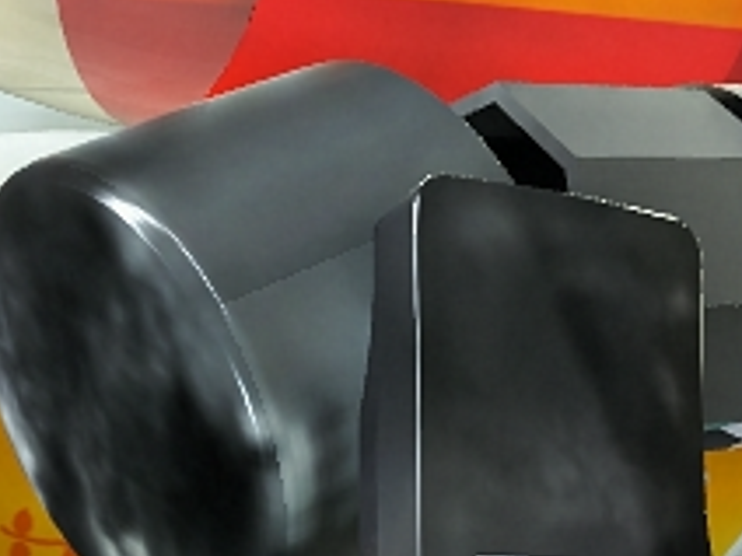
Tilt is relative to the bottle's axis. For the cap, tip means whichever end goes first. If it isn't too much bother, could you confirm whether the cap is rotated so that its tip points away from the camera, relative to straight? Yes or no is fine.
Yes

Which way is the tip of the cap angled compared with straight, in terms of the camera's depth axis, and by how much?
Away from the camera, 4°

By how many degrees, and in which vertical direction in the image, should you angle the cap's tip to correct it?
18° down
